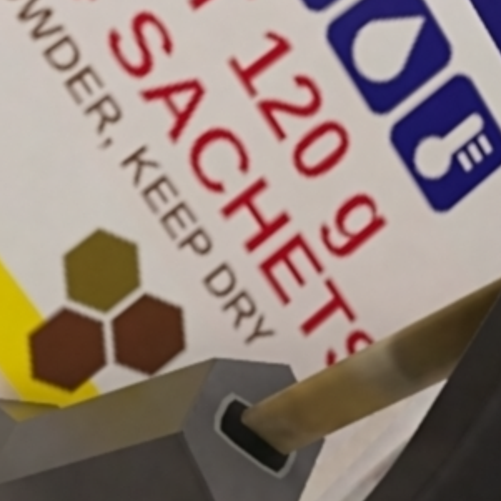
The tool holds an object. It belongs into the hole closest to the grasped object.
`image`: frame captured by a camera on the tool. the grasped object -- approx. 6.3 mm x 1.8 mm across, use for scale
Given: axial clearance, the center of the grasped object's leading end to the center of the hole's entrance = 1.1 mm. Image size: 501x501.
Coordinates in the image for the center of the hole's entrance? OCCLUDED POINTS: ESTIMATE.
(256, 435)
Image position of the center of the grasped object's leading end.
(266, 431)
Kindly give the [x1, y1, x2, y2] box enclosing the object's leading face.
[238, 405, 294, 457]
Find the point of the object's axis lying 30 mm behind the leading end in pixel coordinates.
(444, 344)
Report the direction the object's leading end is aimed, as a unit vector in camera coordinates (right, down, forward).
[-0.63, 0.39, 0.67]
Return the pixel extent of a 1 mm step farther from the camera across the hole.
8.2
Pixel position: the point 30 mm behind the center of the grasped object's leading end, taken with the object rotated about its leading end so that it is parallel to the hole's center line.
(470, 375)
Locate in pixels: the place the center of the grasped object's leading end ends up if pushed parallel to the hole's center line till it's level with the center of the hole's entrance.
(260, 433)
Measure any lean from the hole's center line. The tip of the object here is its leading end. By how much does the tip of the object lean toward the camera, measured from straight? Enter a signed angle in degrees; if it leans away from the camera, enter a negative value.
-4°
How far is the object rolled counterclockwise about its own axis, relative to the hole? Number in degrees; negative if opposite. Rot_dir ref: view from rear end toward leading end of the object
-5
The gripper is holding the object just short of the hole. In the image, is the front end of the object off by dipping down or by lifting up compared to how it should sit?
down
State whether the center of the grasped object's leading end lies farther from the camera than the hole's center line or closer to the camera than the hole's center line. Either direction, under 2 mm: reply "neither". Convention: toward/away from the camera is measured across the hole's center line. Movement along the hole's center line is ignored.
neither
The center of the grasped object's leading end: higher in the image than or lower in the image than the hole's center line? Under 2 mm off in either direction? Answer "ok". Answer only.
ok
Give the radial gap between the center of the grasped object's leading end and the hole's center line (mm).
0.6 mm
